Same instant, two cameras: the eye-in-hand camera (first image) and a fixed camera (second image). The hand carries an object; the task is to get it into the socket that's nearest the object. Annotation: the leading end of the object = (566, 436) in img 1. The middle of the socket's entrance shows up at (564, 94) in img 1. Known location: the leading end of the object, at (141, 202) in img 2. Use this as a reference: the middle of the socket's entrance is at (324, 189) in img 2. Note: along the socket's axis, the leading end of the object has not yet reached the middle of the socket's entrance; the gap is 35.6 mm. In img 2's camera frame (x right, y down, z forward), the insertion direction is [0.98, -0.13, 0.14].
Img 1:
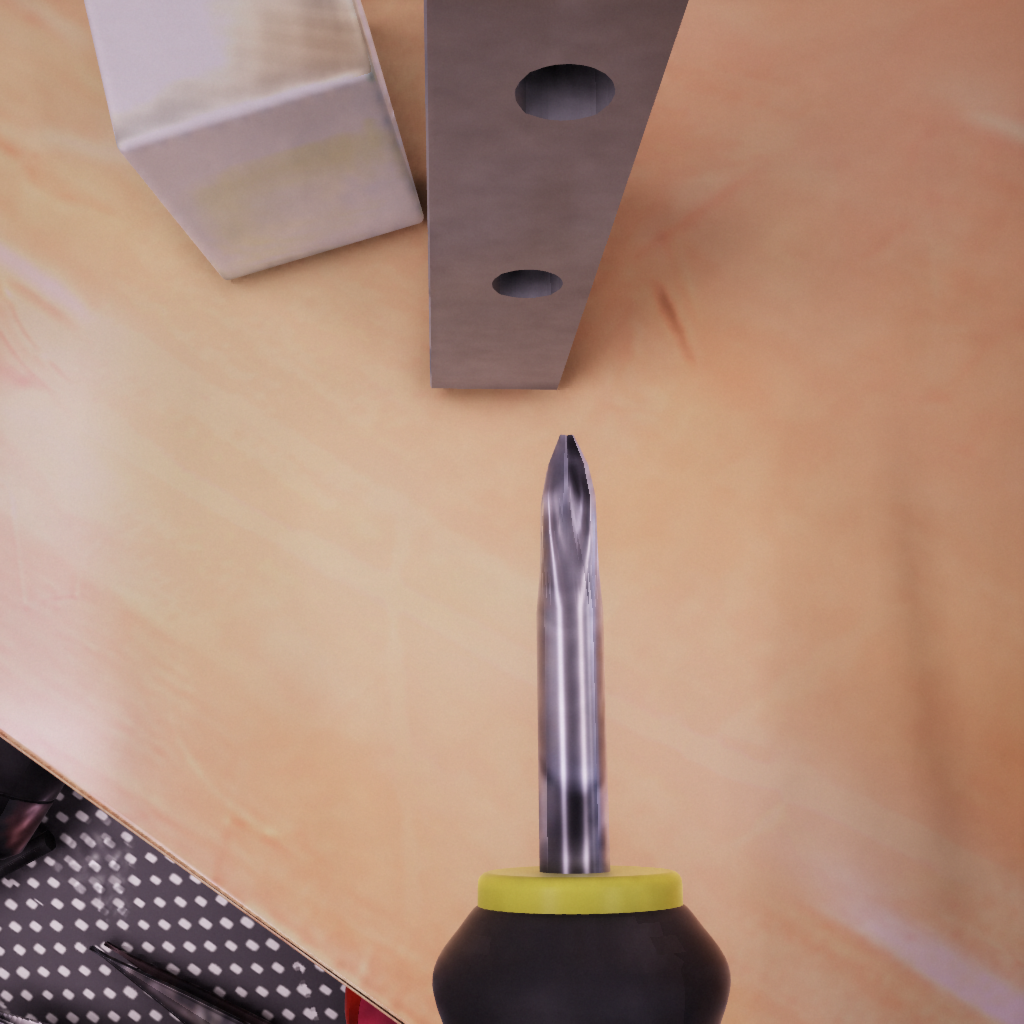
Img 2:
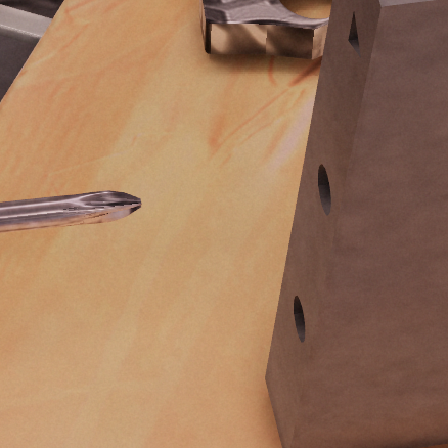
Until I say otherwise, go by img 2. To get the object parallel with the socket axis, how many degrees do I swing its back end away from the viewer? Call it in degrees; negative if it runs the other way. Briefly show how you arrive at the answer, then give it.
If it were straight, the object would be seen about 82° from end-on
It's seen about 80° from end-on
Its back end leans 82 - 80 = 2° toward the viewer, so its leading end points away from the viewer
Answer: 2

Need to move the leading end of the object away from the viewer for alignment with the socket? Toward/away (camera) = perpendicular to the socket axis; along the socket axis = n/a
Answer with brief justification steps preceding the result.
Img 2: leading end at (141, 202), socket at (324, 189)
Img 1: leading end at (566, 436), socket at (564, 94)
Let g be the gap along the axis, d the offset away from img 2's camera, and s the offset downward in img 2
s ≈ -2.0 mm
In img 2 it looks 34.4 mm out along the axis: 0.98 g + 0.22 d = 34.4
In img 1 it looks -0.4 mm across the axis (right is positive): -0.65 d + 0.76 s = -0.4
Solving: g = 35.5 mm, d = -1.7 mm
Answer: yes

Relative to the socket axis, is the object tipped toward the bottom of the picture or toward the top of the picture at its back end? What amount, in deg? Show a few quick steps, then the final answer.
Leading end at (141, 202)
20 mm back along its center line: (36, 214)
If it were straight, that would be at (35, 216)
The difference has a component of 2.6 px toward the top of the picture
At about 5.36 px/mm, that's 2.6 / 5.36 = 0.5 mm
Its back end leans asin(0.5 / 20) = 1° that way, so its leading end points toward the bottom of the picture
Answer: up, 1 deg
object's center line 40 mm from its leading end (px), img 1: (574, 906)
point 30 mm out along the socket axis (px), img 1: (569, 385)
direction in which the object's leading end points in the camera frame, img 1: [-0.01, -0.97, 0.24]
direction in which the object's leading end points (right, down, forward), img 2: [0.98, -0.11, 0.16]
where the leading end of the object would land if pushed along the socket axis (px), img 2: (325, 178)
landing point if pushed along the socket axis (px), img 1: (559, 78)
